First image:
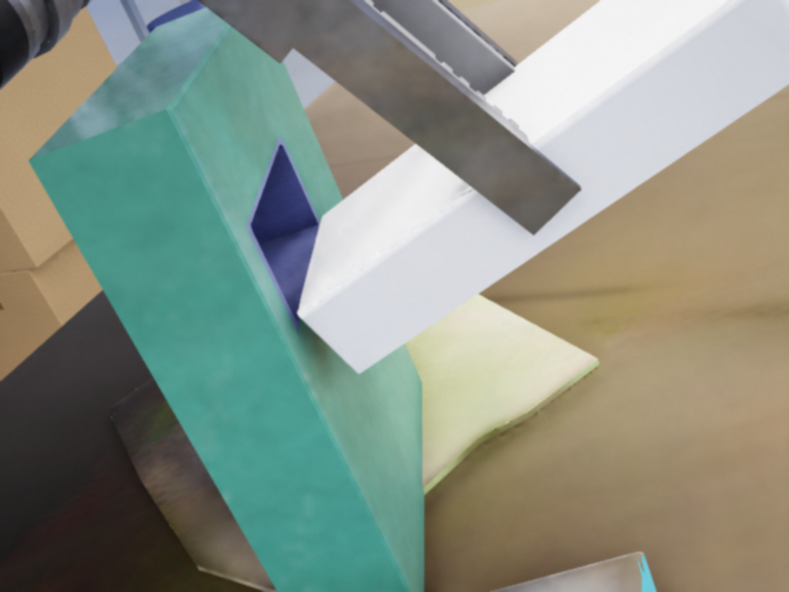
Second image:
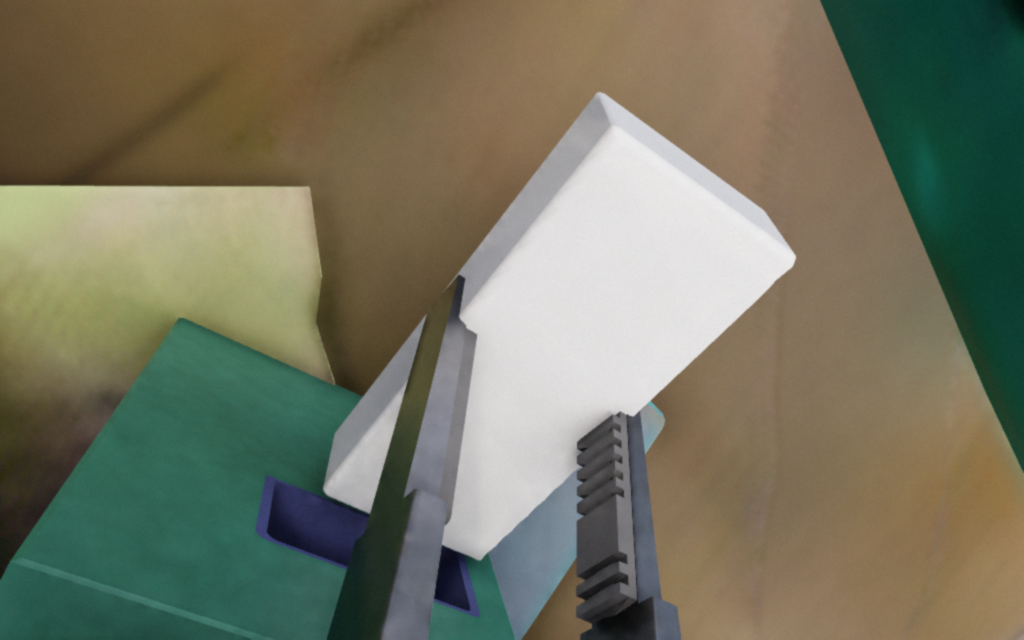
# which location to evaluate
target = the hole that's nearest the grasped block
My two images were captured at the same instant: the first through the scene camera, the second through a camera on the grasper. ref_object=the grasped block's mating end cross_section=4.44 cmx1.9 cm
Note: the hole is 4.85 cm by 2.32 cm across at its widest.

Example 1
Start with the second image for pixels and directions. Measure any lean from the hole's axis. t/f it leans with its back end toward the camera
true

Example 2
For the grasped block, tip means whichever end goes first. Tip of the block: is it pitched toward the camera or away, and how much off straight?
Away, 18°

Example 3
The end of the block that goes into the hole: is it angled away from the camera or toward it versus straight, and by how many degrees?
Away from the camera, 18°

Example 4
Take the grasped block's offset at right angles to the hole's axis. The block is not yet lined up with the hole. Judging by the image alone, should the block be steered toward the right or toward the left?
Toward the left

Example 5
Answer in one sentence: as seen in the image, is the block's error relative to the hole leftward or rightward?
Its error is rightward.

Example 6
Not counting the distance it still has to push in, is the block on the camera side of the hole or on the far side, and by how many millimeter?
On the far side, 16.9 mm.

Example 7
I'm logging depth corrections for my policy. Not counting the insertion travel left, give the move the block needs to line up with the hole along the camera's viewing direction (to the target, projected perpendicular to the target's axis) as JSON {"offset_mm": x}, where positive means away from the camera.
{"offset_mm": -16.9}

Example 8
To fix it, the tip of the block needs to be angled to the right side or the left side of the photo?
It needs to be angled to the right side.
